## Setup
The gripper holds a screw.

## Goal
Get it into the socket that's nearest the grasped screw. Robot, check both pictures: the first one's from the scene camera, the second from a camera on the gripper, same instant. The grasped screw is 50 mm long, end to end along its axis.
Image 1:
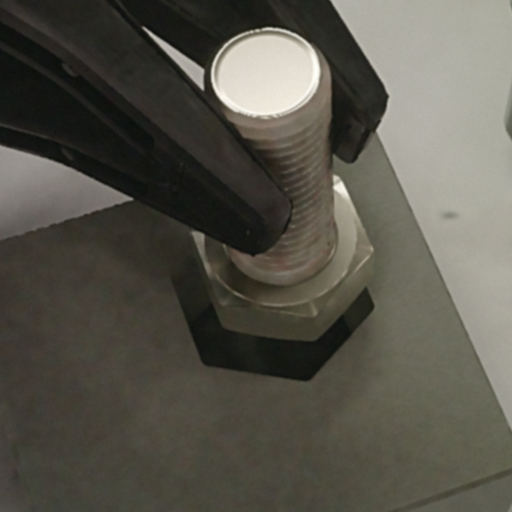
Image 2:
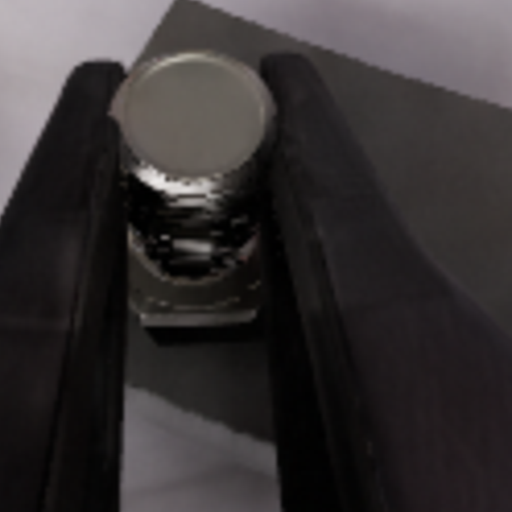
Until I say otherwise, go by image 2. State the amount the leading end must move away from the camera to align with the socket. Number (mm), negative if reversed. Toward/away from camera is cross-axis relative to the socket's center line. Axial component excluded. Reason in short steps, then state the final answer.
Image 2: leading end at (193, 245), socket at (211, 254)
Image 1: leading end at (283, 268), socket at (272, 291)
Let g be the gap along the axis, d the offset away from image 2's camera, and s the offset to the right in image 2
s ≈ -2.4 mm
In image 2 it looks 1.2 mm out along the axis: 0.3 g + 0.95 d + 0.03 s = 1.2
In image 1 it looks 3.5 mm out along the axis: 0.42 g - 0.59 d - 0.69 s = 3.5
Solving: g = 4.3 mm, d = 0.0 mm
Answer: 0.0
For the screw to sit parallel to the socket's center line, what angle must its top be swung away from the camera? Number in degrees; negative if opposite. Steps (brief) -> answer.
If it were straight, the screw would be seen about 18° from end-on
It's seen about 14° from end-on
Its top leans 18 - 14 = 4° nearer to the camera, so its leading end points further from the camera
Answer: 4
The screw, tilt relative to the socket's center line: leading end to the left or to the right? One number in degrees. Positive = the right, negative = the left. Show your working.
Leading end at (193, 245)
50 mm back along its center line: (193, 115)
If it were straight, that would be at (184, 84)
The difference has a component of 8.4 px to the right
At about 11.17 px/mm, that's 8.4 / 11.17 = 0.8 mm
Its top leans asin(0.8 / 50) = 1° that way, so its leading end points to the left
Answer: -1
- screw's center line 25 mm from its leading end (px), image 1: (275, 181)
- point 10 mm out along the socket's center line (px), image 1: (272, 262)
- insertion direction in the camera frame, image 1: [-0.02, 0.42, 0.91]
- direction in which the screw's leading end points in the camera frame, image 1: [0.04, 0.44, 0.89]
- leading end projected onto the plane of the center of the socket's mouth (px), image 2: (193, 254)
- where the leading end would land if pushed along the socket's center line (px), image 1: (282, 280)
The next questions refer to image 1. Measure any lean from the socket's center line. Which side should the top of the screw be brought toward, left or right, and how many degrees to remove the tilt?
Right, 3°
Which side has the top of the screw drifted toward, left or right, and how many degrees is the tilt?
Left, 3°
